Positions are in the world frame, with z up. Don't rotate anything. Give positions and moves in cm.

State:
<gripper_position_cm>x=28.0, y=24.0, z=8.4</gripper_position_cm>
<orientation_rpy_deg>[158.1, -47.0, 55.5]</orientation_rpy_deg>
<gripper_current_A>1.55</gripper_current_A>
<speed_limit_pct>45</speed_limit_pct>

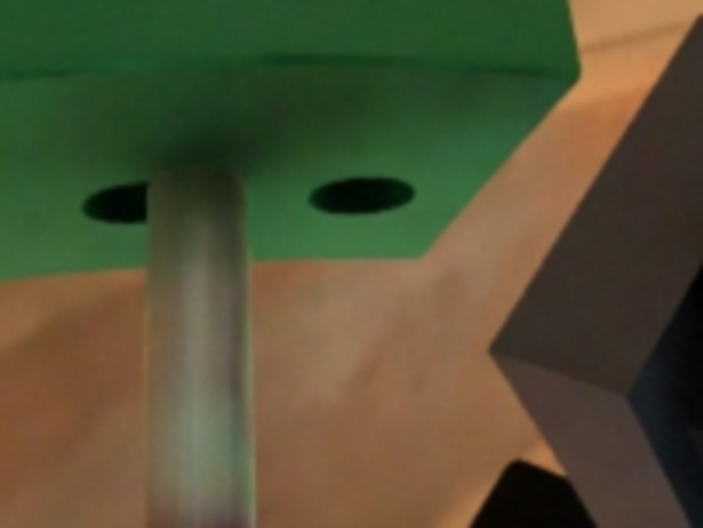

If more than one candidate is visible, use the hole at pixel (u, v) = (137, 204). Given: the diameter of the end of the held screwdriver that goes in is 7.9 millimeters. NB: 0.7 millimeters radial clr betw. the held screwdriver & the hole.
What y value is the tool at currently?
24.0
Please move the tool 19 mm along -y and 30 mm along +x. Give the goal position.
x=31.0, y=22.1, z=8.4
